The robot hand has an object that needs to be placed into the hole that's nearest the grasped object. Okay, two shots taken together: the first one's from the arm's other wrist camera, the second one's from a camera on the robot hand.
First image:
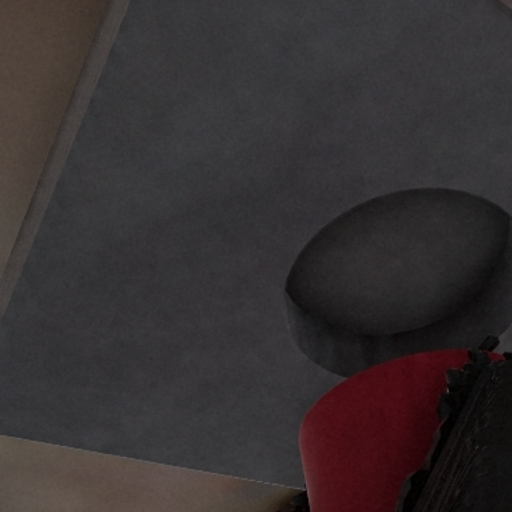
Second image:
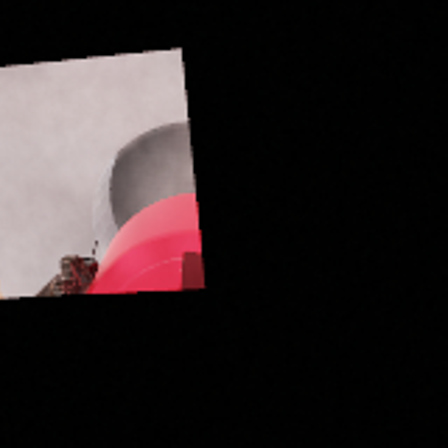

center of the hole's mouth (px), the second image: (202, 229)
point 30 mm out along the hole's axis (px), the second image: (165, 321)
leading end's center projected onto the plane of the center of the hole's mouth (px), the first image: (387, 311)
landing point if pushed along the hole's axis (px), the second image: (227, 237)
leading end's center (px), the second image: (207, 297)
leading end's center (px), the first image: (418, 416)
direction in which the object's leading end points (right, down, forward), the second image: [0.20, -0.18, 0.96]
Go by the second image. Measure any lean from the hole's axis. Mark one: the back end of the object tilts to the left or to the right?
right
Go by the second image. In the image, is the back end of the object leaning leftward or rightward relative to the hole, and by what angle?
Rightward, 3.9°
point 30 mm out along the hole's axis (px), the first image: (464, 459)
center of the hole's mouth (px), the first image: (411, 297)
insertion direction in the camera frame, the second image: [0.30, -0.30, 0.90]
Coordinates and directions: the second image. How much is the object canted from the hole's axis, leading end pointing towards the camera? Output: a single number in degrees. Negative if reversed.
-8.9
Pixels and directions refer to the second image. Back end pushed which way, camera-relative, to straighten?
Away from the camera.
